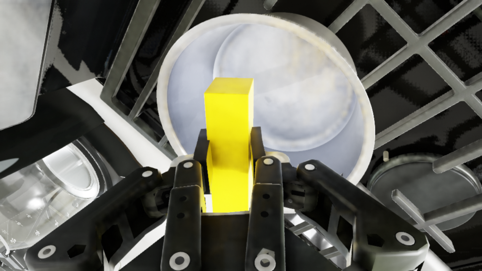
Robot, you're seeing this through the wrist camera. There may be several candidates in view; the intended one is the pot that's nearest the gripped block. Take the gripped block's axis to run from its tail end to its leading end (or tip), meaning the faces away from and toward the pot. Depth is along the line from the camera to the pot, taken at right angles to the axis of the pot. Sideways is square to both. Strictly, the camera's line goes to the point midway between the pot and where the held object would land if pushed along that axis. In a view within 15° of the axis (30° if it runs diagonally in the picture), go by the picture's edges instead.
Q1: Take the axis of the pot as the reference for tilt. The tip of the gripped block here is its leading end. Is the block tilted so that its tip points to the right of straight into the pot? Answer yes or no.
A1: no
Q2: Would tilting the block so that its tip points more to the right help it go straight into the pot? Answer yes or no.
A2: yes
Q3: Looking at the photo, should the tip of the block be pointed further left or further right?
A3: It should be pointed further right.
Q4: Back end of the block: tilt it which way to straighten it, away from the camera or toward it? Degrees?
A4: Away from the camera, 13°
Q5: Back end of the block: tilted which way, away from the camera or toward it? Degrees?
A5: Toward the camera, 13°
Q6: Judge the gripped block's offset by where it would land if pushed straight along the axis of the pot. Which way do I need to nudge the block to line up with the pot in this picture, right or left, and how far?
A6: Right, 7.6 mm
